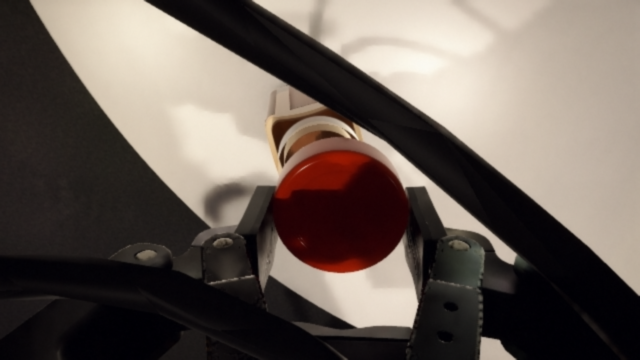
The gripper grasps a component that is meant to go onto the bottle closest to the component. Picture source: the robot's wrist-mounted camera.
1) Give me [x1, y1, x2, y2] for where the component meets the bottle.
[230, 10, 450, 230]
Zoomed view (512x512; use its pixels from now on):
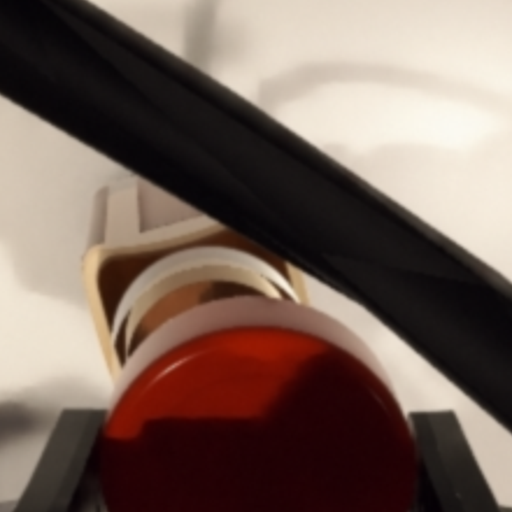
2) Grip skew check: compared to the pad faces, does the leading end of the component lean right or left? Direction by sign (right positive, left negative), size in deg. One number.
-2
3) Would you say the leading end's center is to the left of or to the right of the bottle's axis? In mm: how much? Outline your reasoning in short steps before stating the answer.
Leading end at (253, 436), bottle at (216, 368)
Gap along the axis ≈ 35.9 mm
Pushed straight on, it lands at (233, 358)
Its miss has a component of 18.9 px right
Scale that way ≈ 5.47 px/mm
Offset = 18.9 / 5.47 = 3.5 mm
So: right, 3.5 mm
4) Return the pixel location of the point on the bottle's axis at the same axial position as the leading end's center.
(232, 447)
